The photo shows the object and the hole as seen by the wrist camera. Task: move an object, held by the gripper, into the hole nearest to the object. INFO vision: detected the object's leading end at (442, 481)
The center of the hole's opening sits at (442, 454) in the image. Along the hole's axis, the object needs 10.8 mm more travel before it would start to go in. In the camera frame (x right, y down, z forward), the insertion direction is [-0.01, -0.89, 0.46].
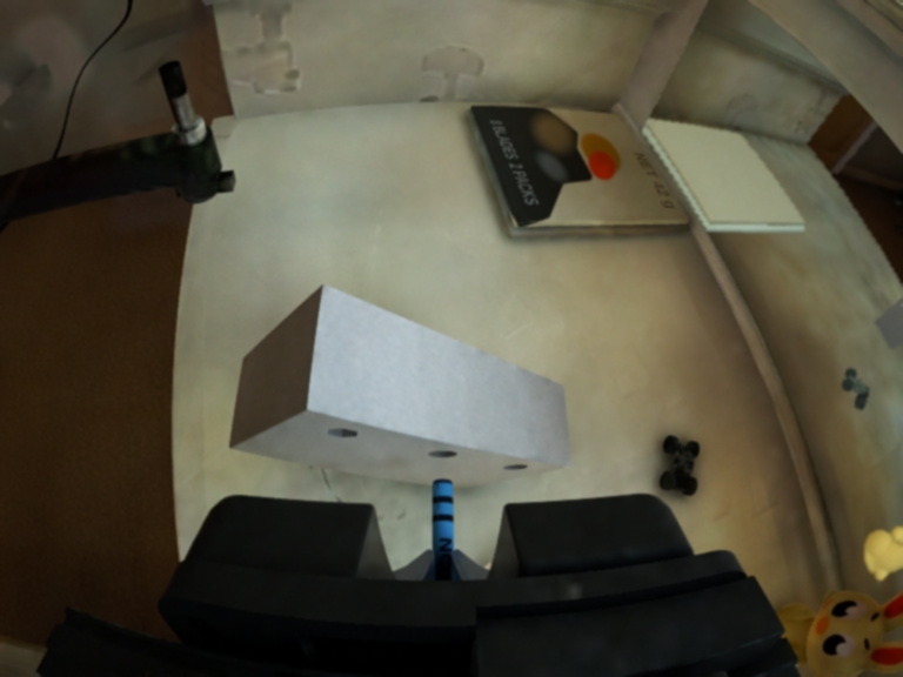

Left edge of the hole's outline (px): (427, 454)
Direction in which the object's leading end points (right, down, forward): [-0.01, -0.81, 0.59]
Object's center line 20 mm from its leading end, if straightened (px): (443, 533)
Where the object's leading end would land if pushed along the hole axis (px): (442, 454)

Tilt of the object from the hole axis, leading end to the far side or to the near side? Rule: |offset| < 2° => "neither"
Far side

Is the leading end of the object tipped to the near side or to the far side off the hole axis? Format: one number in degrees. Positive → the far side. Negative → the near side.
9

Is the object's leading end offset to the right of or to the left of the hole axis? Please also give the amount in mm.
0.1 mm left
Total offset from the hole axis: 0.3 mm
